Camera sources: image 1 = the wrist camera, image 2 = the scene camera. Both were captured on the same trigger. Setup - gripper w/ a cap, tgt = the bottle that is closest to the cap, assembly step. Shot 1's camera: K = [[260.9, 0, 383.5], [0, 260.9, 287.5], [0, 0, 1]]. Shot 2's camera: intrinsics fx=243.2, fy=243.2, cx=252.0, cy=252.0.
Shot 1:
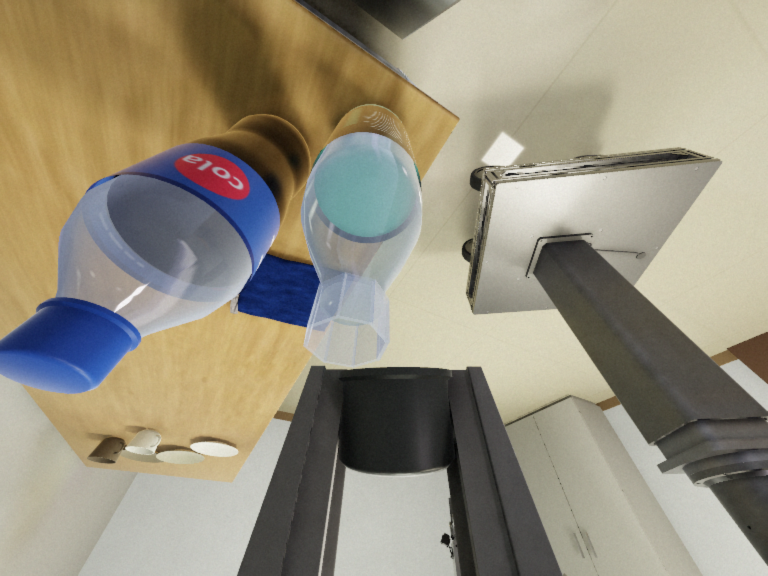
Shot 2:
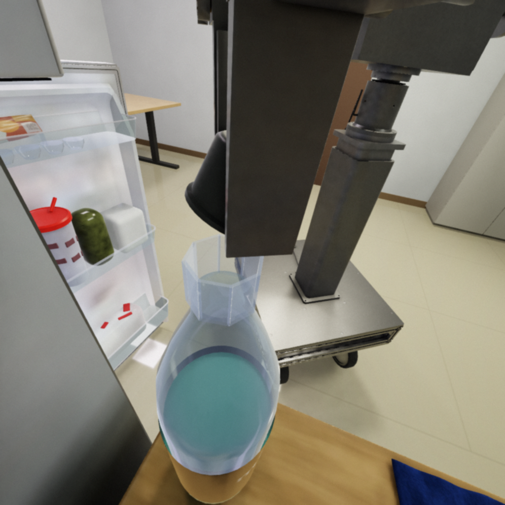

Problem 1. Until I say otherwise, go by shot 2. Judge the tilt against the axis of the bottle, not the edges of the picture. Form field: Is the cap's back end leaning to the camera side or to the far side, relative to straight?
The back end leans 3° to the far side.

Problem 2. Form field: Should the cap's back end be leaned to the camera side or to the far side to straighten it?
The back end should be leaned 3° to the camera side.

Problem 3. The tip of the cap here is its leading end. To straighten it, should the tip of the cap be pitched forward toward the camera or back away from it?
The tip should be pitched back away from the camera.

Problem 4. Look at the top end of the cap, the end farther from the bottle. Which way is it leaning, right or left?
Right

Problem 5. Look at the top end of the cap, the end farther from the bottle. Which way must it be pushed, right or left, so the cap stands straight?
Left

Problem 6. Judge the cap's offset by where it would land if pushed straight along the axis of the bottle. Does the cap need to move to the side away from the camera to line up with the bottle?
No

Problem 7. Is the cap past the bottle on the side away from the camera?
Yes

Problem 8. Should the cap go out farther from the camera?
No

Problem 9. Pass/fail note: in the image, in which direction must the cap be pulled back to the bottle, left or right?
Left

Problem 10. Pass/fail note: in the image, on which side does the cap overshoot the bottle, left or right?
Right

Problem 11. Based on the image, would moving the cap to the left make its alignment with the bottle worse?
No
